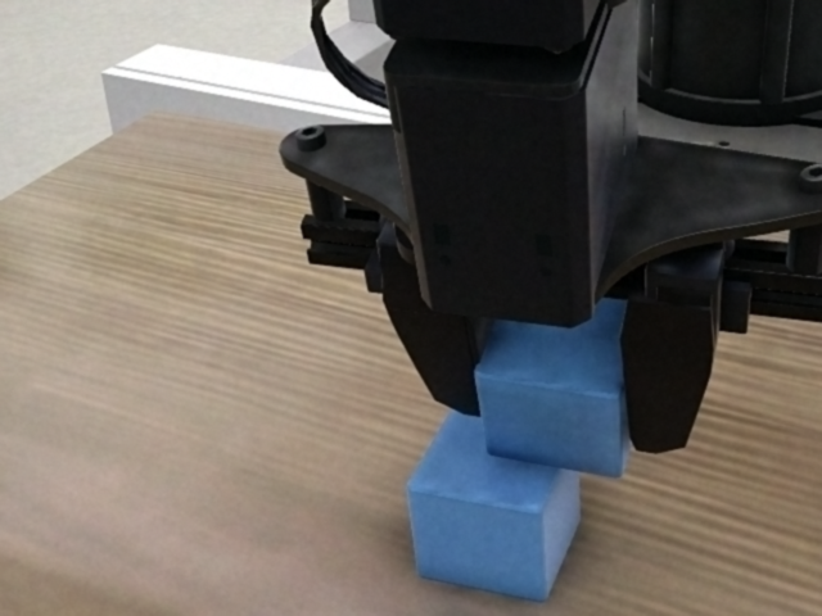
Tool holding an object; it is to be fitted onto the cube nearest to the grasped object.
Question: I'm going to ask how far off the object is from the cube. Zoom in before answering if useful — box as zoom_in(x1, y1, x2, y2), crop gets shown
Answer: zoom_in(300, 156, 760, 616)
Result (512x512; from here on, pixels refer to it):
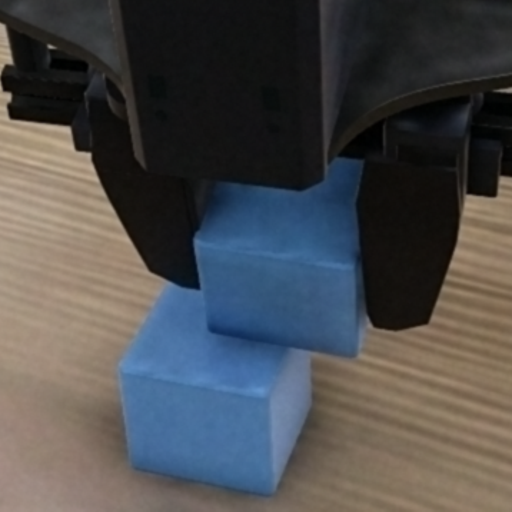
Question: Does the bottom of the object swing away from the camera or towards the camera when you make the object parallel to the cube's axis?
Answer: Towards
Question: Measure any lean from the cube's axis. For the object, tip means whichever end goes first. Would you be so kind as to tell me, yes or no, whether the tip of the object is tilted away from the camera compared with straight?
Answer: Yes
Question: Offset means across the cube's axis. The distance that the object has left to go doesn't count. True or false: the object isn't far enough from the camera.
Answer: False
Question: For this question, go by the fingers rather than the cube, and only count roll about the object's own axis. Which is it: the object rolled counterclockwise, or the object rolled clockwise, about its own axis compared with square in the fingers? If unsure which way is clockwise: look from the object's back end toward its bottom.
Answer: Clockwise
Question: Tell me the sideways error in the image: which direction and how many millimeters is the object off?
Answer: Right, 16.4 mm
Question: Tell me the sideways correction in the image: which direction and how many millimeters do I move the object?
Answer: Left, 16.4 mm
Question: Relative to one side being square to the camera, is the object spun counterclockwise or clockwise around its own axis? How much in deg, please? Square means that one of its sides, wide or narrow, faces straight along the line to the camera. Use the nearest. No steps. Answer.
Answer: 19° clockwise
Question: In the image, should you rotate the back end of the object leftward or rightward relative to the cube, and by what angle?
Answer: Rightward, 4°
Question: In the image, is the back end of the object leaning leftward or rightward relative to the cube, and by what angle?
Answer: Leftward, 4°
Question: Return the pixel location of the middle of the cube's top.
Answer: (214, 332)
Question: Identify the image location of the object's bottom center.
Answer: (299, 288)
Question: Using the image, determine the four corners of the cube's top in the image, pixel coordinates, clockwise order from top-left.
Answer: (167, 277), (309, 301), (268, 393), (115, 364)
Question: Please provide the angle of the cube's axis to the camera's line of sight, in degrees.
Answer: 53
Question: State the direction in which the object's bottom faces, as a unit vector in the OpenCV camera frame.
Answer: [0.15, 0.68, 0.71]
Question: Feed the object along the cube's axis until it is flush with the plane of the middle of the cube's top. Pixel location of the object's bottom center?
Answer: (299, 306)
